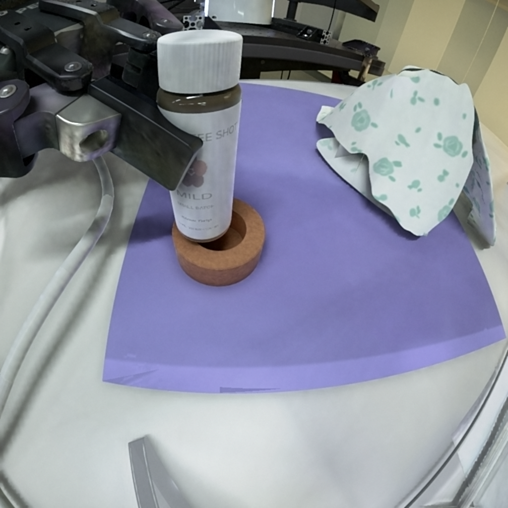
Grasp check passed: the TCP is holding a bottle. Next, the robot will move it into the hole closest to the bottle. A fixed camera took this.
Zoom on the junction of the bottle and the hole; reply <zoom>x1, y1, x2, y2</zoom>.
<zoom>10, 10, 300, 300</zoom>
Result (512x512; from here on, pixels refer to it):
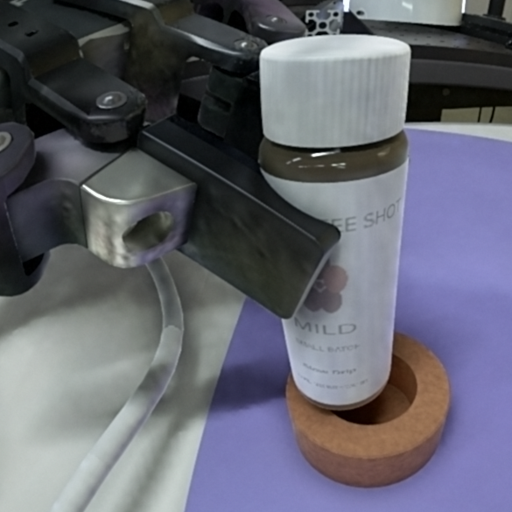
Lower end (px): x=342, y=374
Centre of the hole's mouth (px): x=368, y=384
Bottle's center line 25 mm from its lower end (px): x=337, y=299
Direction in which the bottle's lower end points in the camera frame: [-0.12, 0.52, 0.85]
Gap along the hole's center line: 4.2 mm
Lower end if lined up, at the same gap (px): x=368, y=373
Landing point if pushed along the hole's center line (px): x=342, y=384
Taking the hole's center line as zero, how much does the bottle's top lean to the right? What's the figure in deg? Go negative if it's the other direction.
-1
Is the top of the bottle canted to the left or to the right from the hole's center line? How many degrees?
1° left
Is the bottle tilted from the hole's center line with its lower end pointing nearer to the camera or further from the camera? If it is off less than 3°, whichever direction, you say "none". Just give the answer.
none
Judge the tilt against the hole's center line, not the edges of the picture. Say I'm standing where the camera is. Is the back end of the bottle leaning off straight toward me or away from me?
Toward
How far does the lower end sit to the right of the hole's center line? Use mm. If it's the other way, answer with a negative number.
-6.7
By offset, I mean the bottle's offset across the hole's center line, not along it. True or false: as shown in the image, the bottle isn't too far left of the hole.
False
